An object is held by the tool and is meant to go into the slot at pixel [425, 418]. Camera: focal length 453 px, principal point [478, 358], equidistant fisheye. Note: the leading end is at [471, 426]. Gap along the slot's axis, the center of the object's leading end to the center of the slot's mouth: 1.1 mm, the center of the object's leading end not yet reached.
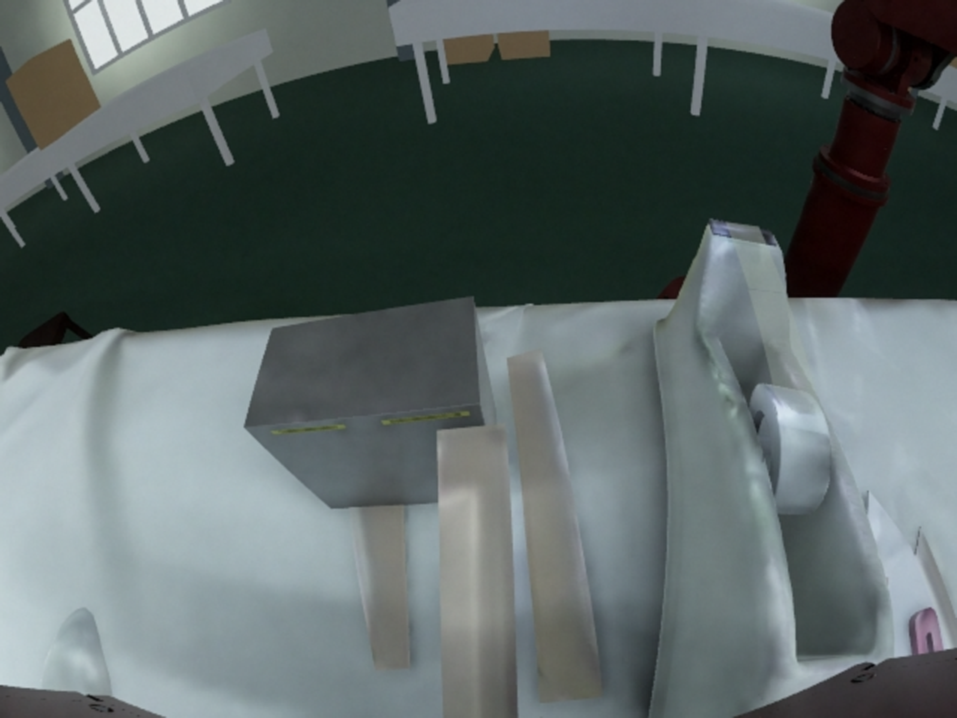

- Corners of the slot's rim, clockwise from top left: [389, 420], [460, 412], [461, 415], [391, 423]
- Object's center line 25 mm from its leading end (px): [474, 493]
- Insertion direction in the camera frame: [-0.05, -0.77, 0.63]
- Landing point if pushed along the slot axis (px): [471, 423]
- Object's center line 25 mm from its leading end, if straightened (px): [474, 490]
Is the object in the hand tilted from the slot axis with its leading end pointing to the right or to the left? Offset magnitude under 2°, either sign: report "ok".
ok
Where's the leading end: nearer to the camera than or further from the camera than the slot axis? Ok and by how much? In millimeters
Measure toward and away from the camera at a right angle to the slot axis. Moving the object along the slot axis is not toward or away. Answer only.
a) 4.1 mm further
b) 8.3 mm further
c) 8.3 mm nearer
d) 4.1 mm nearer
a
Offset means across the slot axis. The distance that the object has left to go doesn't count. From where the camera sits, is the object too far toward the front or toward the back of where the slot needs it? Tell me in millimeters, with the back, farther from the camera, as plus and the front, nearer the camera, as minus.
+4.1 mm
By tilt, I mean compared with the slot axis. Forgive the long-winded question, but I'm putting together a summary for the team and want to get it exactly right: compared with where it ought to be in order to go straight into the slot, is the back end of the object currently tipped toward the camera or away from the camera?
Away
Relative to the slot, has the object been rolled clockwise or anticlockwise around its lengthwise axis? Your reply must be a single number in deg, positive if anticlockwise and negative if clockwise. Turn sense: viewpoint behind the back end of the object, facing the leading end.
-5
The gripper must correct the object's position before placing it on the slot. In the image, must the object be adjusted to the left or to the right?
To the left
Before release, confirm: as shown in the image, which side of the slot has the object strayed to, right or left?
Right
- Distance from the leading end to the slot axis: 16.9 mm
